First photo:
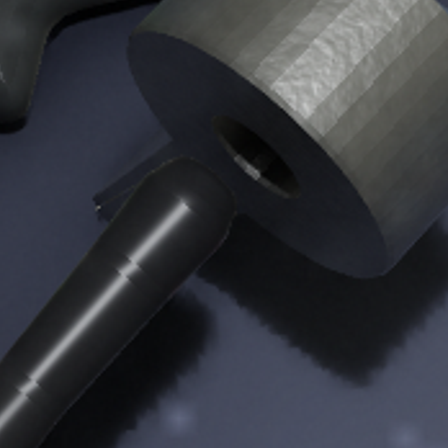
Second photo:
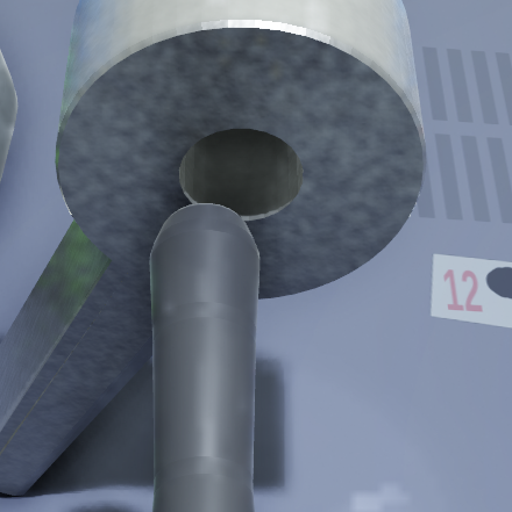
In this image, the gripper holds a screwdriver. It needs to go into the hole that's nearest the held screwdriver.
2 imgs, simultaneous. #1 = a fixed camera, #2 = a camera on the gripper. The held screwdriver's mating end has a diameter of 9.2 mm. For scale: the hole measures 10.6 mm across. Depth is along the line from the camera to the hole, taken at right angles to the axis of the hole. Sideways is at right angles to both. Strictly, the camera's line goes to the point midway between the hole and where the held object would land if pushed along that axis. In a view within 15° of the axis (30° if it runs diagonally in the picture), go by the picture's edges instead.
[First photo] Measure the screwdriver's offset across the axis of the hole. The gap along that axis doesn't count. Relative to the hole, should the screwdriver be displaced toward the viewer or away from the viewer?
Toward the viewer
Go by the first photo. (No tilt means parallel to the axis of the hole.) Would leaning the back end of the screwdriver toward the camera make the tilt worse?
No
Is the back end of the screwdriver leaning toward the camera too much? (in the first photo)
No
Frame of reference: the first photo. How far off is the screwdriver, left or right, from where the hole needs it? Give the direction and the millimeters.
1.7 mm left
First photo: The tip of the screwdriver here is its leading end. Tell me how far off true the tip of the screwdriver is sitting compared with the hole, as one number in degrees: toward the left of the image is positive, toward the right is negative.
2.7°
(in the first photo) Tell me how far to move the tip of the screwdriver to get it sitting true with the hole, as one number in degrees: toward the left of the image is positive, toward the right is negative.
-2.7°
